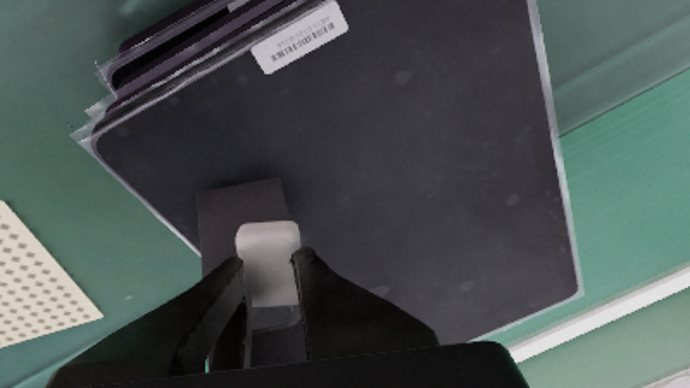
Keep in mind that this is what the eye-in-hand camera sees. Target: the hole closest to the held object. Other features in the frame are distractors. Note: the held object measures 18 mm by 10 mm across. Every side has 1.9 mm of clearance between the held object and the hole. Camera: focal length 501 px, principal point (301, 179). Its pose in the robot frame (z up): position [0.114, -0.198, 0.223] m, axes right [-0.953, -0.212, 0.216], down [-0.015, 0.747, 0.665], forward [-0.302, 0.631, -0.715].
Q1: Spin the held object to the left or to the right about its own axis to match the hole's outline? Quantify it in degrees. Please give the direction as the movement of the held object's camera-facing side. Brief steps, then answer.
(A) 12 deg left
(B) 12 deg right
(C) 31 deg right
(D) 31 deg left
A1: Across its leading end, its midline runs from (250, 300) to (305, 297)
Matched to the hole, that would run from (250, 304) to (305, 294)
So it's rolled about 12° to the left
Final answer: B
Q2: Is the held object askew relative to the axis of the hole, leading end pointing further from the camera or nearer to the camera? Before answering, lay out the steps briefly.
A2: If it were straight, the held object would be seen about 33° from end-on
It's seen about 52° from end-on
Its rear end leans 52 - 33 = 19° further from the camera, so its leading end points nearer to the camera
Final answer: nearer
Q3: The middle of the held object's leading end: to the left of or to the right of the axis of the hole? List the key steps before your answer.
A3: Leading end at (277, 299), hole at (256, 308)
Gap along the axis ≈ 2.3 mm
Pushed straight in, it lands at (278, 303)
Its miss has a component of 22.3 px to the right
Scale that way ≈ 3.26 px/mm
Offset = 22.3 / 3.26 = 6.8 mm
Final answer: right
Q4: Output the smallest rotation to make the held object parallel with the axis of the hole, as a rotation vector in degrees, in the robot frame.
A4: [-17, -5, 2]
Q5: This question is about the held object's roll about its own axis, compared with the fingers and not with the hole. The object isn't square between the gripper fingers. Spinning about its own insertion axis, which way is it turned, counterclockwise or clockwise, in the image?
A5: clockwise
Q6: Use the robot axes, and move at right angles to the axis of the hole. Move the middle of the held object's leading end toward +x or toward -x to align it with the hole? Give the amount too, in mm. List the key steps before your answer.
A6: Move to the right ≈ -6.9 mm, along [-0.95, -0.30, -0.03]
Move further from the camera ≈ 0.2 mm, along [0.03, 0.01, -1.00]
x: -6.9 × -0.95 + 0.2 × 0.03 = 6.6 mm
Final answer: 6.6 mm +x
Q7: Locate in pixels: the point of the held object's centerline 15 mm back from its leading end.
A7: (271, 258)
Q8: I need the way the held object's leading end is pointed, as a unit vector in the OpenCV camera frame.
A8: [0.11, 0.90, 0.43]
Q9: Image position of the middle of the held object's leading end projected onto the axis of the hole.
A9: (255, 304)
